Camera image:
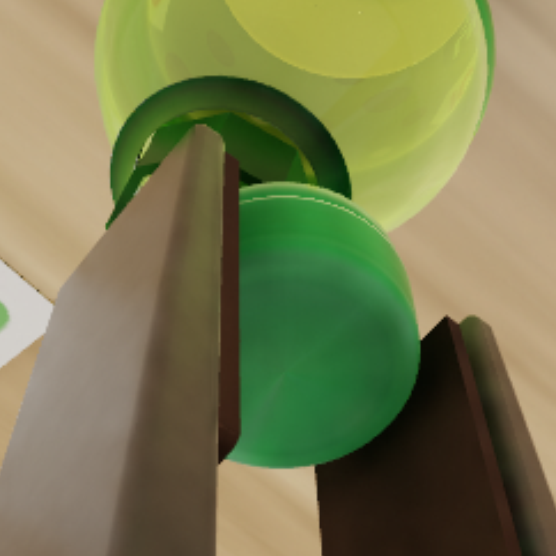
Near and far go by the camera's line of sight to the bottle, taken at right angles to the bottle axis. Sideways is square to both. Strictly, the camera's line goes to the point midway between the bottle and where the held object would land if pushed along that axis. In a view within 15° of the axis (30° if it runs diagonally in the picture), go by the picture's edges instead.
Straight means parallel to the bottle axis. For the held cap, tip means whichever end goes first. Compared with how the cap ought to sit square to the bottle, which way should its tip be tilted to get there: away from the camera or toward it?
Toward it
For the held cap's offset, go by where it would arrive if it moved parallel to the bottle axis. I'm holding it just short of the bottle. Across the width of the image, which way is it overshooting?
To the right.
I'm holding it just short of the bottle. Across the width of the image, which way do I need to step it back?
To the left.
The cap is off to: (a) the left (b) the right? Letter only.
b
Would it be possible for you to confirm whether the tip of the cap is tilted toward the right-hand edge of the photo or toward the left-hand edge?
It is tilted toward the left-hand edge.
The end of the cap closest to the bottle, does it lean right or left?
It leans left.
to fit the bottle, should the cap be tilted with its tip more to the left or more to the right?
right
